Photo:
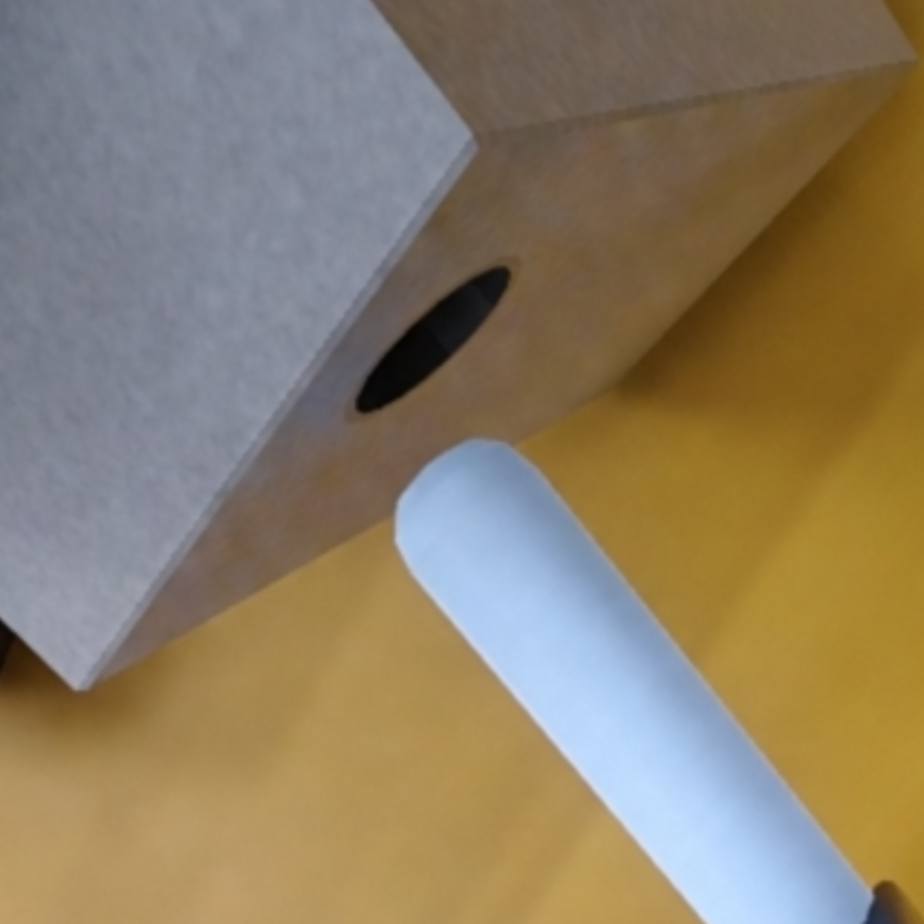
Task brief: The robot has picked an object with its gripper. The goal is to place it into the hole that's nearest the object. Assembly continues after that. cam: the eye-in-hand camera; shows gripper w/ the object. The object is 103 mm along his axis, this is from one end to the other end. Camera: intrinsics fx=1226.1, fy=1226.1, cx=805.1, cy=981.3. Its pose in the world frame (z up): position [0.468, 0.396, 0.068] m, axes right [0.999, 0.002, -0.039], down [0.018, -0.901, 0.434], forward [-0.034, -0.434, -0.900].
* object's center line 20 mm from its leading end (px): (593, 665)
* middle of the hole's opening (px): (433, 342)
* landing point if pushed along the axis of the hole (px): (372, 398)
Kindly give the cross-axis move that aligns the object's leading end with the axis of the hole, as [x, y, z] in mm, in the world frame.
[5.0, 4.0, -1.5]
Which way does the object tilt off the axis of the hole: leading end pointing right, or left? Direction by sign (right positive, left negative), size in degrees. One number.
1
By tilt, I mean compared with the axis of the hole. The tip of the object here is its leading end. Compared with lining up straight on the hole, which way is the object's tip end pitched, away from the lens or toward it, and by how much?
Away from the lens, 3°
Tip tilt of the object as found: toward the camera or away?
As found, the tip is tilted 3° away from the camera.
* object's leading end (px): (431, 467)
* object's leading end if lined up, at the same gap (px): (491, 412)
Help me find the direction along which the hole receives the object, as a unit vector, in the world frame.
[-0.63, 0.78, 0.00]
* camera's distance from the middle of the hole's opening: 11.4 cm
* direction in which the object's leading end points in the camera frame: [-0.62, -0.74, -0.26]
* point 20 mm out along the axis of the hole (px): (604, 549)
